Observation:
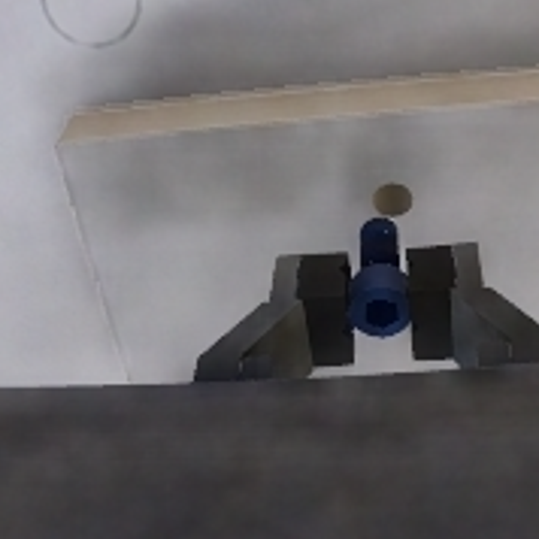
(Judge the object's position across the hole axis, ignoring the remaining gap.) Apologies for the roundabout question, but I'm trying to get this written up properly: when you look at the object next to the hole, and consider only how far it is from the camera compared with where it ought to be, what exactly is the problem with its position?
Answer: It's too far from the camera

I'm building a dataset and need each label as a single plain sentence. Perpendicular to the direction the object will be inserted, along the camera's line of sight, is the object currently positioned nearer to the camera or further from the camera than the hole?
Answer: It is positioned further from the camera.

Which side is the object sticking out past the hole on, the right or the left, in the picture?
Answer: left

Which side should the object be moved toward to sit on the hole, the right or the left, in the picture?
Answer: right

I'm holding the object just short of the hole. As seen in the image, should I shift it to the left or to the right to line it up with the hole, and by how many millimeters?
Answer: To the right, 3.2 mm
